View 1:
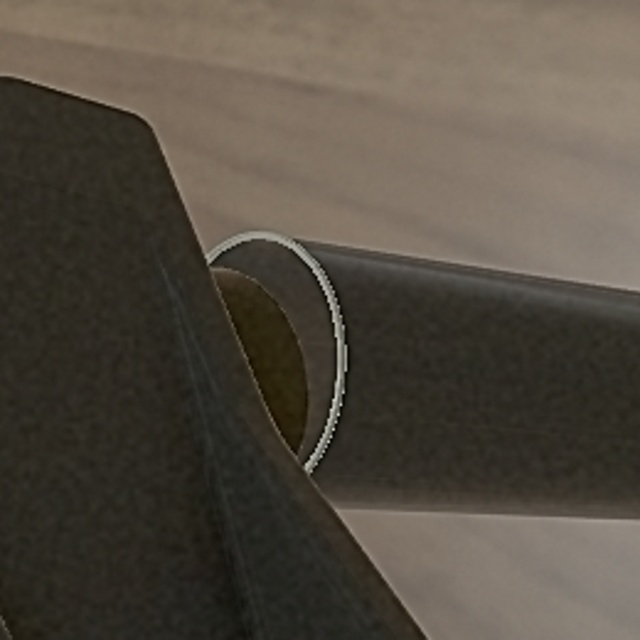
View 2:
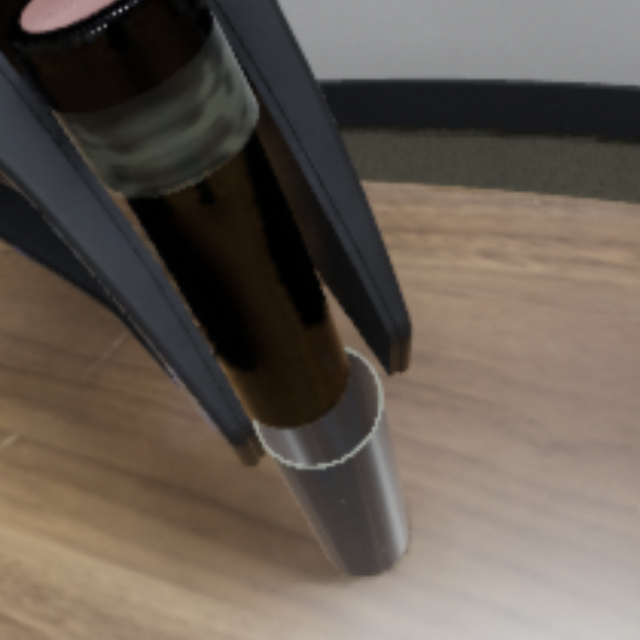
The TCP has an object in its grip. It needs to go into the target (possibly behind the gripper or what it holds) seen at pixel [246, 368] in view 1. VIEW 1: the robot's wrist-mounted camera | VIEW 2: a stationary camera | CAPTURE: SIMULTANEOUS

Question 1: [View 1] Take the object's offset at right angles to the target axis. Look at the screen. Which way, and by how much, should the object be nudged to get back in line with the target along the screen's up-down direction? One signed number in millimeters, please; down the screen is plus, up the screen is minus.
-1.3 mm

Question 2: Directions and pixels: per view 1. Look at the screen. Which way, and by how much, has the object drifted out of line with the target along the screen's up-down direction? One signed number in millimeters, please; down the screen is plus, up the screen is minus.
+1.3 mm

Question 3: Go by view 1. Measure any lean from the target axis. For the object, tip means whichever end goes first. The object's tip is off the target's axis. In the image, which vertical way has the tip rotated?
Up

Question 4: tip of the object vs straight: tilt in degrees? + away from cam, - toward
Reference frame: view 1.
+4°

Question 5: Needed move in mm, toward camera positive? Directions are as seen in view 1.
-2.5 mm
